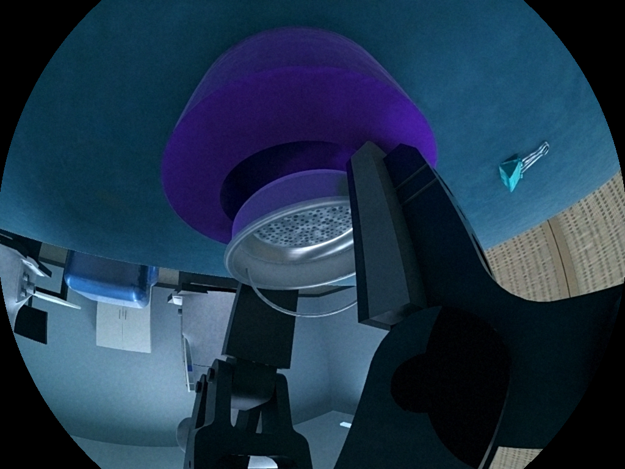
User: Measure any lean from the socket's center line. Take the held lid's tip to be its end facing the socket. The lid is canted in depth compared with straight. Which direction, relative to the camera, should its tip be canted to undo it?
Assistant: Toward the camera

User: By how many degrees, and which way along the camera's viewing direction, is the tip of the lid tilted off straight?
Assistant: 5° away from the camera

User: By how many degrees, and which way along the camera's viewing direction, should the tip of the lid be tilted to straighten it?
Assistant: 5° toward the camera

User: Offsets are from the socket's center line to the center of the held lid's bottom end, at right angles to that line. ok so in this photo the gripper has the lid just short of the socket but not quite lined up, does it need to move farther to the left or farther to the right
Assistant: farther to the left

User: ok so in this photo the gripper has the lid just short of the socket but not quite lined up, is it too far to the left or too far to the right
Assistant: too far to the right

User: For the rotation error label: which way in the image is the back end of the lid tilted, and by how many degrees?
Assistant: Right, 5°

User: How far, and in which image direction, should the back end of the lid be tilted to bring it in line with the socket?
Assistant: 5° to the left
